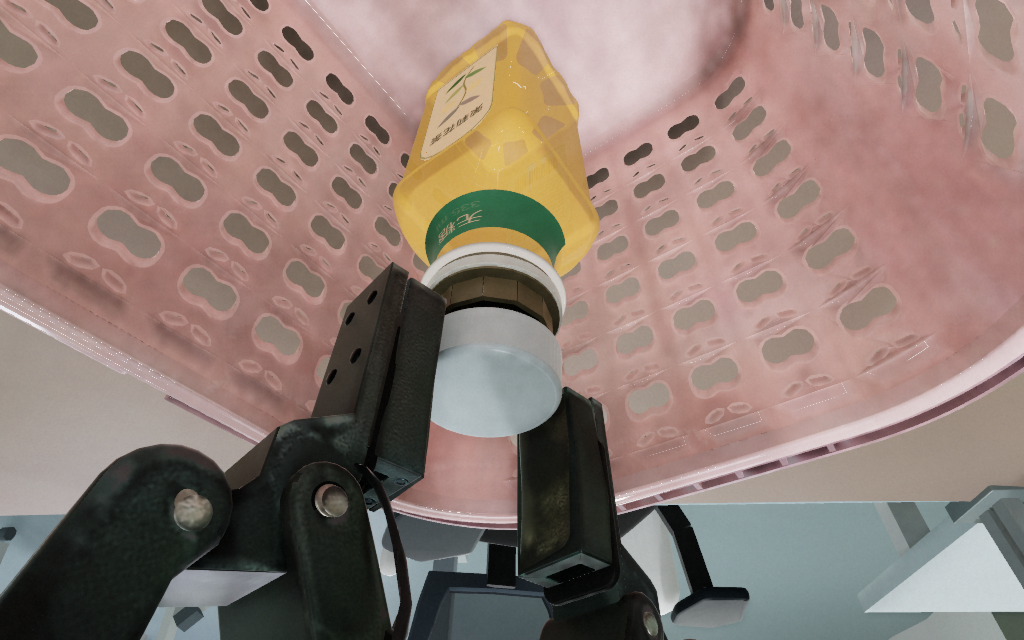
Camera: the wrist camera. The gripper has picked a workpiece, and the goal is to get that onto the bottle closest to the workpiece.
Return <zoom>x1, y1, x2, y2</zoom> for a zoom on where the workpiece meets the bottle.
<zoom>390, 260, 590, 460</zoom>
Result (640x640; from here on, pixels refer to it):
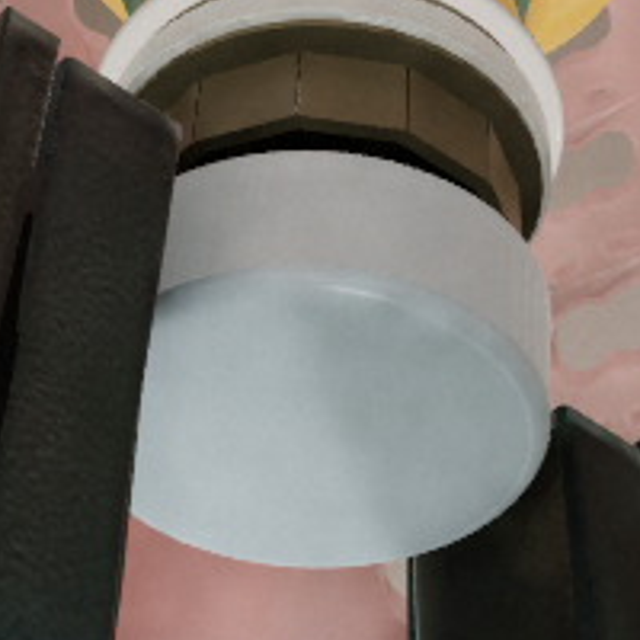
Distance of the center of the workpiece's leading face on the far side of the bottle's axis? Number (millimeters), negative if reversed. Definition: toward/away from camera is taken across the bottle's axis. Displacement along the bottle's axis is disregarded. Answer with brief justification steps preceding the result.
Leading end at (315, 316), bottle at (320, 263)
Gap along the axis ≈ 3.1 mm
Pushed straight on, it lands at (317, 288)
Its miss has a component of 24.9 px farther from the camera
Scale that way ≈ 8.03 px/mm
Offset = 24.9 / 8.03 = 3.1 mm
Final answer: 3.1
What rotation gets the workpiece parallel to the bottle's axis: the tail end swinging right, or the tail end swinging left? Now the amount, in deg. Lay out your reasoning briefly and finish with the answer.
Leading end at (315, 316)
10 mm back along its center line: (310, 413)
If it were straight, that would be at (310, 412)
The difference has a component of 0.4 px right
At about 12.67 px/mm, that's 0.4 / 12.67 = 0.0 mm
Its tail end leans asin(0.0 / 10) = 0° that way
Final answer: 0°
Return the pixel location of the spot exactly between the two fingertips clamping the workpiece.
(308, 303)
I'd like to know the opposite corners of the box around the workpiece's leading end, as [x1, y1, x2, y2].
[81, 147, 549, 455]
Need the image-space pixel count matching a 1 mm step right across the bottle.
12.0
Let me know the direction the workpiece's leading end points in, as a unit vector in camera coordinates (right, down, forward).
[0.01, -0.71, 0.70]
